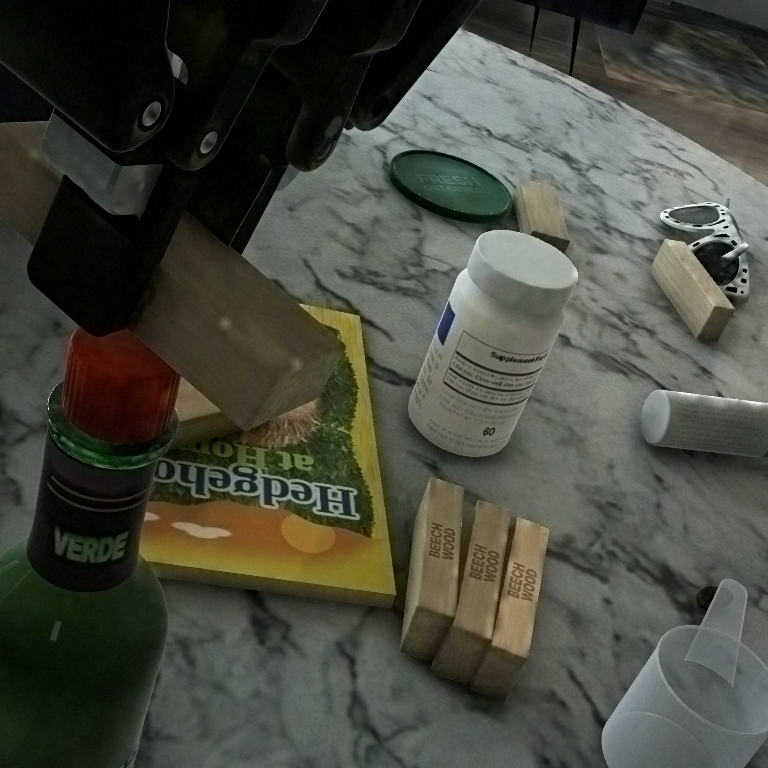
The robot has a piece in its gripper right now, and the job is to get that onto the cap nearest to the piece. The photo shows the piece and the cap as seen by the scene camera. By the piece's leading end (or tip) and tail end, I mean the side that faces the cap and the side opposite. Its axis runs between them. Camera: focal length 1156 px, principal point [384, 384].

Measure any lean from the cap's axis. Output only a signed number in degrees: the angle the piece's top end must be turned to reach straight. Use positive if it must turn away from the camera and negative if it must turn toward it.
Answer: -3
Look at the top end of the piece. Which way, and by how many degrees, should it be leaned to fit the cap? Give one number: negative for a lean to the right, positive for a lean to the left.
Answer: +13°
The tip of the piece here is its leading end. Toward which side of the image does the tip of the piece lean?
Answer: Left
